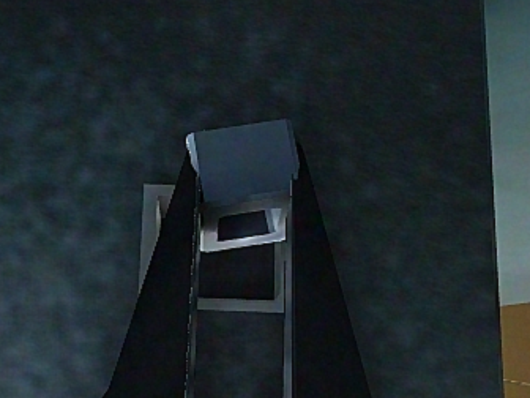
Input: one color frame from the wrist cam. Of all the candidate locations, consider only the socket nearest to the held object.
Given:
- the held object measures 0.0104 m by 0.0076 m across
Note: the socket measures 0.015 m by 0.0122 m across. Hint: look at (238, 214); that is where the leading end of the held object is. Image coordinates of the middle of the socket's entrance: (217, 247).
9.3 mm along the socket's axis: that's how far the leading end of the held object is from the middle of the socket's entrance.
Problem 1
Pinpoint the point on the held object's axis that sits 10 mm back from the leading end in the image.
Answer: (241, 189)
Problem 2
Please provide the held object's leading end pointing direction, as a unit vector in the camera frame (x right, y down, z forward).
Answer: [0.00, 0.36, 0.93]
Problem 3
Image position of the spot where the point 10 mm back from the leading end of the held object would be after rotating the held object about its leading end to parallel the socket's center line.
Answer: (241, 191)
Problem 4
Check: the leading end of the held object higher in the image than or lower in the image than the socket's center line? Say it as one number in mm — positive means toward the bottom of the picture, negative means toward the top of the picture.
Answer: -1.7
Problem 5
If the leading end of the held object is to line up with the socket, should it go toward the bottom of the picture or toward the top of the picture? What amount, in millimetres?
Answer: 1.7 mm down
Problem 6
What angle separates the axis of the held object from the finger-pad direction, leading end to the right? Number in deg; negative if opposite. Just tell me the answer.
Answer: -1
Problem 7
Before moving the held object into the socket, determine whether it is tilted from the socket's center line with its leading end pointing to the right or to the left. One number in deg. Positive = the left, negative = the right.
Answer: 0
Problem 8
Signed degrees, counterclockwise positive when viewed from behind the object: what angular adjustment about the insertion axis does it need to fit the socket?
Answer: -11
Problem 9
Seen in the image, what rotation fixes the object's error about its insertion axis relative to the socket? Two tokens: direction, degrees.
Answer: clockwise 11
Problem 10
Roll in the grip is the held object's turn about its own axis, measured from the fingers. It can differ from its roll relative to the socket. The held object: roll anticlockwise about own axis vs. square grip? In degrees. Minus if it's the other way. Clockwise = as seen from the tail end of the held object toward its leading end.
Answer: +11
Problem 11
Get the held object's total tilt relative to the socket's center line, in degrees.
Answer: 1
